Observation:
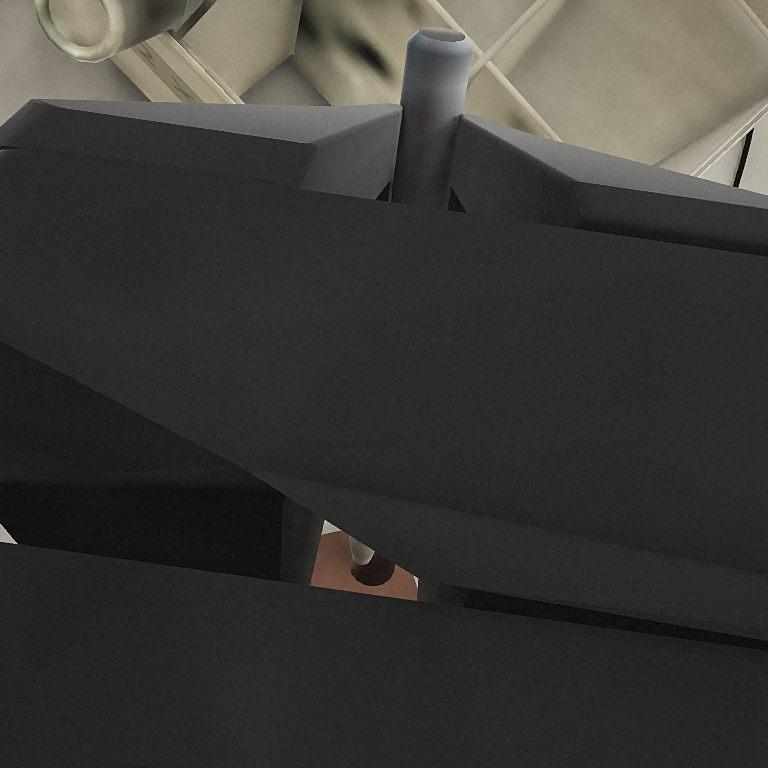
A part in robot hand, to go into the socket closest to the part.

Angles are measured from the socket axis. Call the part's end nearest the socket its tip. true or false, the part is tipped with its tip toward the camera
true
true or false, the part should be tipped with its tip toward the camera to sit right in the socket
false
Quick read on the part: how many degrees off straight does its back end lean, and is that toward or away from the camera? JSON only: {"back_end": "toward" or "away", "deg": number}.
{"back_end": "away", "deg": 5}
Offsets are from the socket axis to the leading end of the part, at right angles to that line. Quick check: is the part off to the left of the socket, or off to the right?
It's off to the left.
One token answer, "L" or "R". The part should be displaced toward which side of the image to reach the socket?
R
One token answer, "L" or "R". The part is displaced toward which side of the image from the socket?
L
